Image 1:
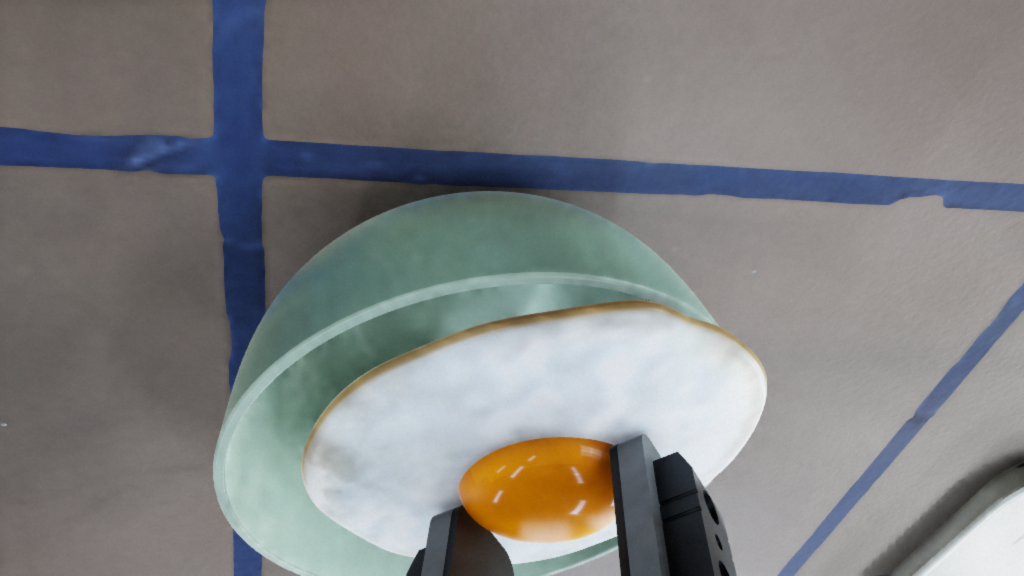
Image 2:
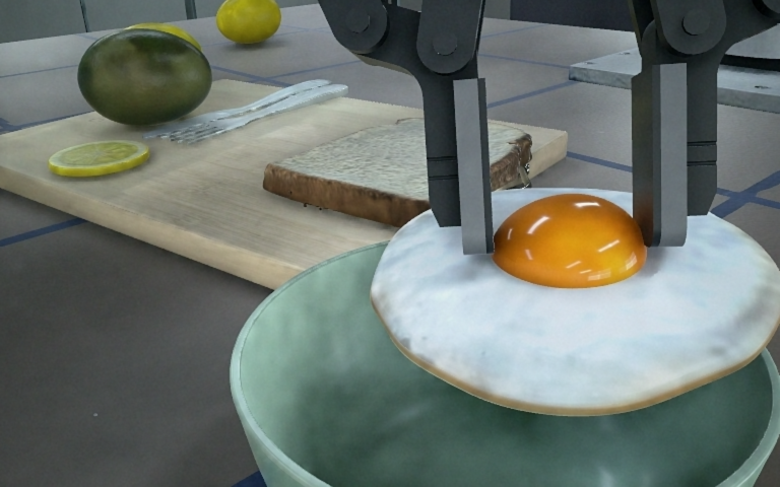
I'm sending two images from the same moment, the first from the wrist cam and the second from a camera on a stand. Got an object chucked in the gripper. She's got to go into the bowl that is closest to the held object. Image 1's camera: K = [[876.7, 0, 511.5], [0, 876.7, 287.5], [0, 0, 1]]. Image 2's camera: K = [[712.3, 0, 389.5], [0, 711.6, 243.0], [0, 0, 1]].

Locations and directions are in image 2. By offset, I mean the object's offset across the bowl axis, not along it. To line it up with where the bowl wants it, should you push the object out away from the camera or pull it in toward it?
Pull in
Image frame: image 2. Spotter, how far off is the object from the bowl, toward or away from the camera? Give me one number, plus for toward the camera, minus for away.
-13 mm
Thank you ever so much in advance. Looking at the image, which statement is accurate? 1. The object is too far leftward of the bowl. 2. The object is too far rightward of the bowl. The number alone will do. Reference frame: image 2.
2
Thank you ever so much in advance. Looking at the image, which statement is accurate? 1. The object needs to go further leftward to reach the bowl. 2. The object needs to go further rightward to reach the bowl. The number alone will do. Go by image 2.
1
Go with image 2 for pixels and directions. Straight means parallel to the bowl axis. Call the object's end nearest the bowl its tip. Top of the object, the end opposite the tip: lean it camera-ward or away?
Away
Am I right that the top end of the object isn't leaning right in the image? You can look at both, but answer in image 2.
Yes
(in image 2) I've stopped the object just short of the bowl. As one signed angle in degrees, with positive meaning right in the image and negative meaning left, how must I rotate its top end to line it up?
2.9°
